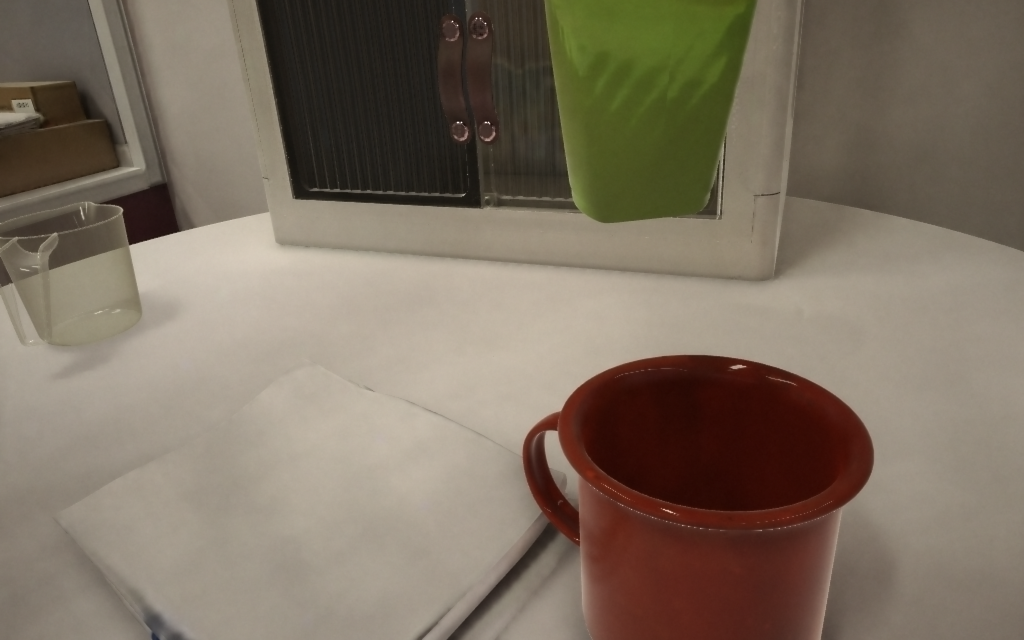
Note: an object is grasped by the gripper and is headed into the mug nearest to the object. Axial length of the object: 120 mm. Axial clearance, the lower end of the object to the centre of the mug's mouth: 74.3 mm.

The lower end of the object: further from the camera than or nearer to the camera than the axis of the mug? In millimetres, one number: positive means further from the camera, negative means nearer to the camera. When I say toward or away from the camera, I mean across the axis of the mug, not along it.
-17.6
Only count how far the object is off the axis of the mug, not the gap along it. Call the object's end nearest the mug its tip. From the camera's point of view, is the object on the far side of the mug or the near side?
The near side
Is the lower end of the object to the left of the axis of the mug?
yes
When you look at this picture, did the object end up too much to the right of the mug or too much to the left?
left
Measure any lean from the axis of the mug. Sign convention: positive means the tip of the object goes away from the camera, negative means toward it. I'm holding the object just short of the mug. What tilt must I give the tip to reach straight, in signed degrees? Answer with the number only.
-15
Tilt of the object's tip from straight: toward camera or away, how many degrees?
Away, 15°
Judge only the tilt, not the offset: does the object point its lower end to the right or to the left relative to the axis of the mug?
left
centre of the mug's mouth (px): (707, 420)
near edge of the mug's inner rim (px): (711, 508)
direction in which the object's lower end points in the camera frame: [0.07, 0.77, 0.64]
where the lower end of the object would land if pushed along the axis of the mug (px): (636, 448)
